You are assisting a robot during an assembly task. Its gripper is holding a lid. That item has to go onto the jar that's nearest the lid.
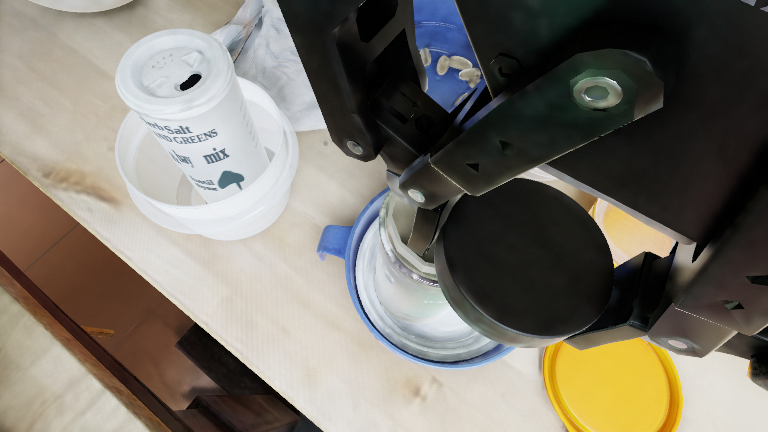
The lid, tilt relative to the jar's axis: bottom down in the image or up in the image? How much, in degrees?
Down, 5 degrees
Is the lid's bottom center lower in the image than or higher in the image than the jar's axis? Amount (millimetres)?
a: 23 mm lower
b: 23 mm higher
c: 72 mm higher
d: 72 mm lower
a
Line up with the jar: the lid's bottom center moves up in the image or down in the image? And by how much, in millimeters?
Up, 23 mm
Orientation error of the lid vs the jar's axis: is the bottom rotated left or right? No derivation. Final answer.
Left
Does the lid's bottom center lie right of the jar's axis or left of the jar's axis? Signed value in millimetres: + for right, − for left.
+16
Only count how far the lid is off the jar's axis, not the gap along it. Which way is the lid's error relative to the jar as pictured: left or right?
Right
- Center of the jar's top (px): [449, 212]
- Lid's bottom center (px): [513, 265]
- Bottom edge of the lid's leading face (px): [527, 348]
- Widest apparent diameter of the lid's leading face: 169 px
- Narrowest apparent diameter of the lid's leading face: 139 px
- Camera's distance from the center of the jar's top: 14.8 cm
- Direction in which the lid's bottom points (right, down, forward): [-0.09, 0.47, 0.88]
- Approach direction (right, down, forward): [-0.05, 0.40, 0.92]
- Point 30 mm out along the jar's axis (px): [468, 171]
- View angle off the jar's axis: 27 degrees
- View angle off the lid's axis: 31 degrees
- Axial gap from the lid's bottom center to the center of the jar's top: 12 mm
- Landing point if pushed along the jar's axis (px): [501, 275]
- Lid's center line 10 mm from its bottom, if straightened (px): [525, 255]
